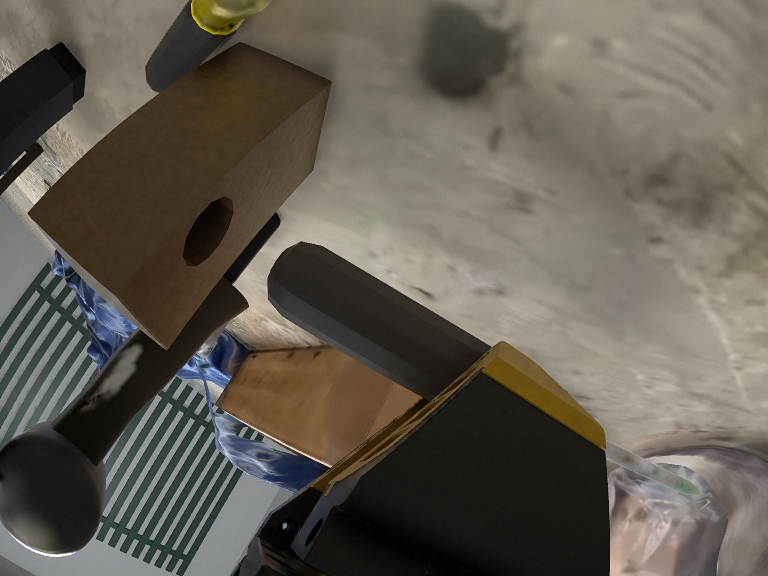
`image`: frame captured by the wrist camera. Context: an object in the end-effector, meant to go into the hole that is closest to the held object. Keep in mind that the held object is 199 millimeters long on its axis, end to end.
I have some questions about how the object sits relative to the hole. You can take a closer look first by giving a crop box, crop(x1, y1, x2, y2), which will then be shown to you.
crop(60, 0, 510, 450)
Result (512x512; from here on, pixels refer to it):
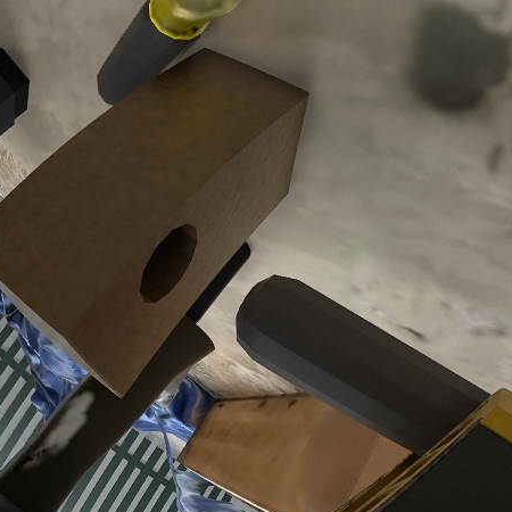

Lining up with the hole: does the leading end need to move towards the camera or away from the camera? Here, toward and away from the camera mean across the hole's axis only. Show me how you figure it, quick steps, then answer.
Leading end at [247, 302], hole at [169, 264]
Gap along the axis ≈ 25.7 mm
Pushed straight in, it lands at [172, 254]
Its miss has a component of 3.4 px towards the camera
Scale that way ≈ 1.51 px/mm
Offset = 3.4 / 1.51 = 2.3 mm
Answer: Away

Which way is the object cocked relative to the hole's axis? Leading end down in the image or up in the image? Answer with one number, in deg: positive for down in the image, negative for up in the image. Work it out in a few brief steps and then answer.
Leading end at [247, 302]
50 mm back along its center line: [414, 400]
If it were straight, that would be at [413, 402]
The difference has a component of 2.7 px up in the image
At about 3.87 px/mm, that's 2.7 / 3.87 = 0.7 mm
Its rear end leans asin(0.7 / 50) = 1° that way, so its leading end points down in the image
Answer: 1

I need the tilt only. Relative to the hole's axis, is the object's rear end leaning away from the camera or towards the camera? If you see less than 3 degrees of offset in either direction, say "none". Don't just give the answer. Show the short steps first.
If it were straight, the object would be seen about 76° from end-on
It's seen about 76° from end-on
Its rear end leans 76 - 76 = 0°
Answer: none

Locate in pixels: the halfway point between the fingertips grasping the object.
[495, 422]

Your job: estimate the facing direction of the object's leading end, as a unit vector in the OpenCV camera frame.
[-0.86, -0.50, -0.03]

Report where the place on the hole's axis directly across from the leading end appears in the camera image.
[244, 311]
